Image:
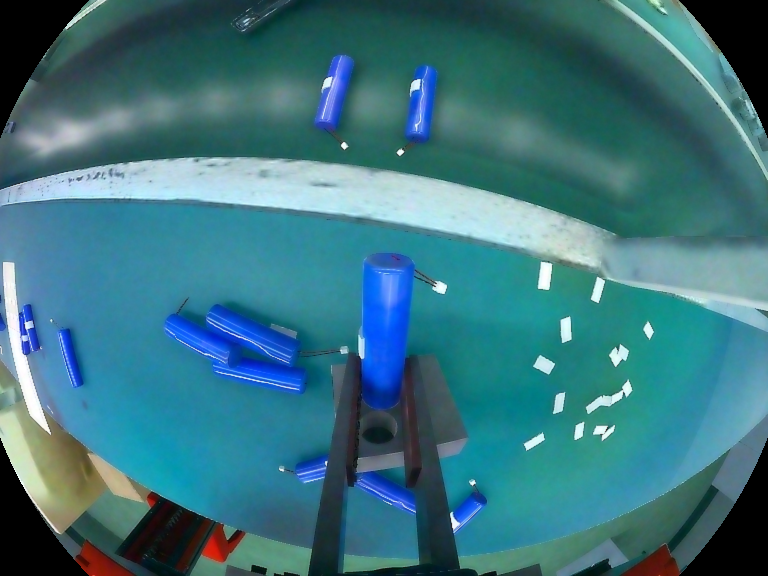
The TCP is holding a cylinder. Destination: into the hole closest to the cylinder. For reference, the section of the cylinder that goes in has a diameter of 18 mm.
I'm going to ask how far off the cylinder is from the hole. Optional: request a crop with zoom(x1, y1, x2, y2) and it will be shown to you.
zoom(270, 280, 470, 480)
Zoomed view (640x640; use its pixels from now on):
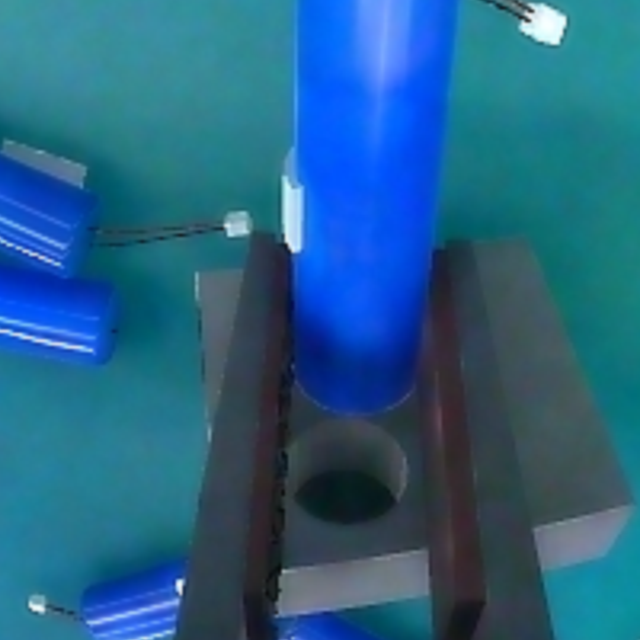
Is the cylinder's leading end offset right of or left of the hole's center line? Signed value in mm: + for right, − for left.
0.7
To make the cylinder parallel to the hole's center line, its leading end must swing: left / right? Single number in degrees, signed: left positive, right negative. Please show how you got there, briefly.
Leading end at [355, 373]
50 mm back along its center line: [374, 74]
If it were straight, that would be at [369, 116]
The difference has a component of 3.4 px right
At about 8.94 px/mm, that's 3.4 / 8.94 = 0.4 mm
Its back end leans asin(0.4 / 50) = 0° that way
Answer: 0
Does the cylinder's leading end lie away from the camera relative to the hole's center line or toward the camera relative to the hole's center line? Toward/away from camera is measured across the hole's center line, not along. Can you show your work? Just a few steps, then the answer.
Leading end at [355, 373], hole at [345, 469]
Gap along the axis ≈ 12.9 mm
Pushed straight in, it lands at [353, 417]
Its miss has a component of 52.6 px away from the camera
Scale that way ≈ 5.5 px/mm
Offset = 52.6 / 5.5 = 9.6 mm
Answer: away
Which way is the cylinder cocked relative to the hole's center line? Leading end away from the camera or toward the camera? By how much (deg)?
toward, 10°
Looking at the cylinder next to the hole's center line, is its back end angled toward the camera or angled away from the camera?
away
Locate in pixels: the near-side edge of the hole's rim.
[342, 525]
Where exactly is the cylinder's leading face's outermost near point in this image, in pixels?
[353, 420]
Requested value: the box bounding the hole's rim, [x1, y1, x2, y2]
[283, 418, 407, 524]
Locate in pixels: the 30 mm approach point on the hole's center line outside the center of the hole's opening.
[350, 362]
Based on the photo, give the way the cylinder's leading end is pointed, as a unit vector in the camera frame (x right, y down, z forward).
[-0.05, 0.91, 0.42]
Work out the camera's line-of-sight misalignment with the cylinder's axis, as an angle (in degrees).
43°
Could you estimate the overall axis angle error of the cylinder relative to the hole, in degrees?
10°
